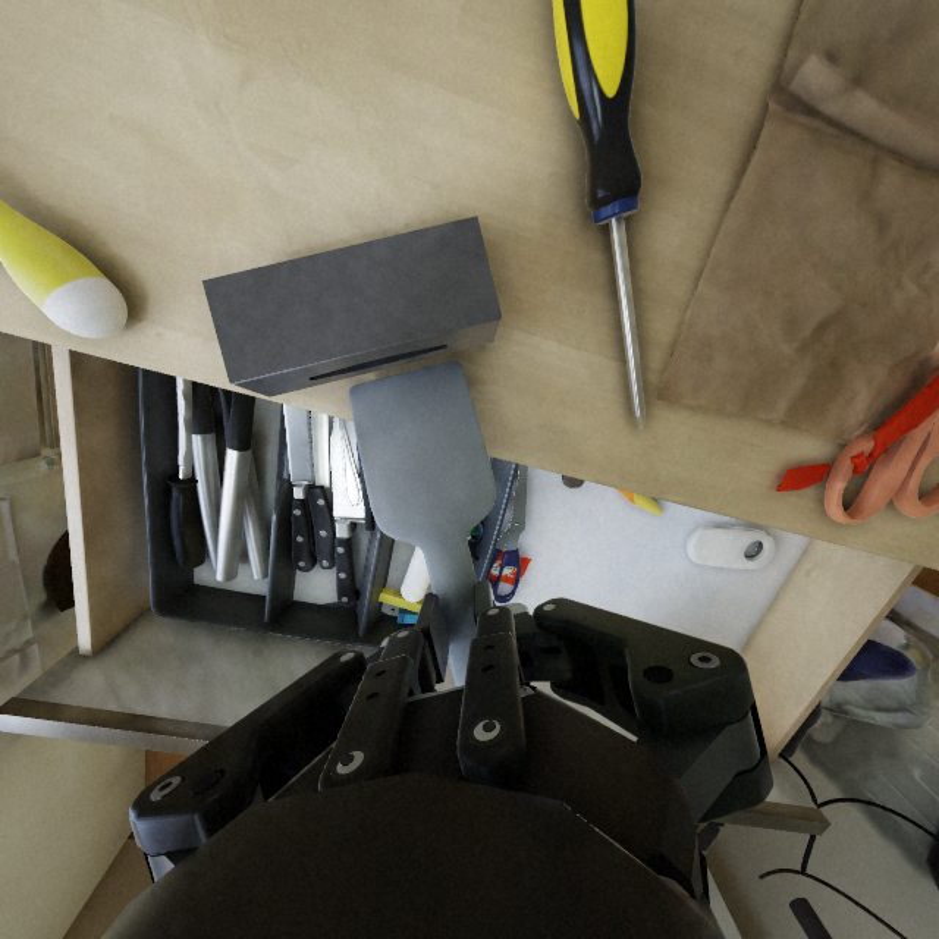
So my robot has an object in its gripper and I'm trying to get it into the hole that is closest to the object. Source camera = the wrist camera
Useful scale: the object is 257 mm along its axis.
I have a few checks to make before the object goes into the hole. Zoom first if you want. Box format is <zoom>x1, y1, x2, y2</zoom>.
<zoom>260, 260, 630, 630</zoom>
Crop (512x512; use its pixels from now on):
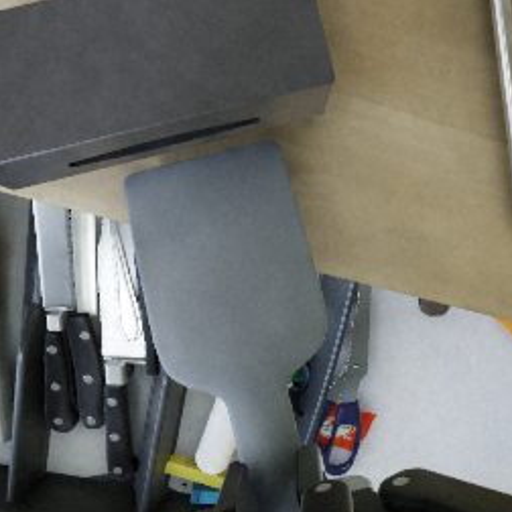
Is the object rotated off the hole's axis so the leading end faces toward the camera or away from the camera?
away
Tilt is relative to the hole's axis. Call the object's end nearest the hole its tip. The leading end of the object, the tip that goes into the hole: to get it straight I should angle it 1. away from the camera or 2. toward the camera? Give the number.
2
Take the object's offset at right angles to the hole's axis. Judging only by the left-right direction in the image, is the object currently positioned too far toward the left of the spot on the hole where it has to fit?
No
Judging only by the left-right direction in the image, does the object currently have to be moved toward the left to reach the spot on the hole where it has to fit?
Yes
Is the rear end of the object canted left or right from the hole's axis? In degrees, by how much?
0°
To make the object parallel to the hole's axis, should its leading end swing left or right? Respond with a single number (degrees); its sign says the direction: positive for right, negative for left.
0
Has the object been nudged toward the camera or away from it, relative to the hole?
Away from it
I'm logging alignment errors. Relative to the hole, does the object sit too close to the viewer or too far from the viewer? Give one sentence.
It sits too far from the viewer.
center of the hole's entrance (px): [165, 142]
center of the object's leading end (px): [199, 156]
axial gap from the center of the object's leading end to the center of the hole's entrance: 2.7 mm
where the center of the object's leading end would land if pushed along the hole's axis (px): [197, 148]
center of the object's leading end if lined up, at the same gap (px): [167, 150]
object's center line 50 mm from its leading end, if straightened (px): [235, 300]
